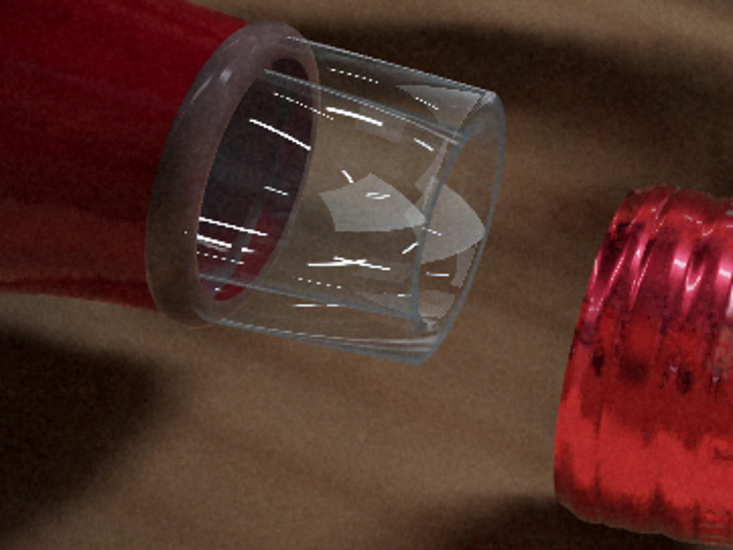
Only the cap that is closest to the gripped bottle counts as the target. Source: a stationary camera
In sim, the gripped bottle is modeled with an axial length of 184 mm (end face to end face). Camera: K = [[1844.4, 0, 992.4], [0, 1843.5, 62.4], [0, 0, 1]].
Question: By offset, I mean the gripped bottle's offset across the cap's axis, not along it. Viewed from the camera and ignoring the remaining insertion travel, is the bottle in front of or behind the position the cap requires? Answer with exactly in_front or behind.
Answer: behind
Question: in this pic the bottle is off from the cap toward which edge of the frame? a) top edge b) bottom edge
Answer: a
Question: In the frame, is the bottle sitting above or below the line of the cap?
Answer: Above
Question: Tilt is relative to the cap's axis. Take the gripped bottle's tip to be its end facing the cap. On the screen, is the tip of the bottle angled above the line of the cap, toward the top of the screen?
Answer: No
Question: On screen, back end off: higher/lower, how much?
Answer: Higher, 2°
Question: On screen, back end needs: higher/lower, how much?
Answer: Lower, 2°
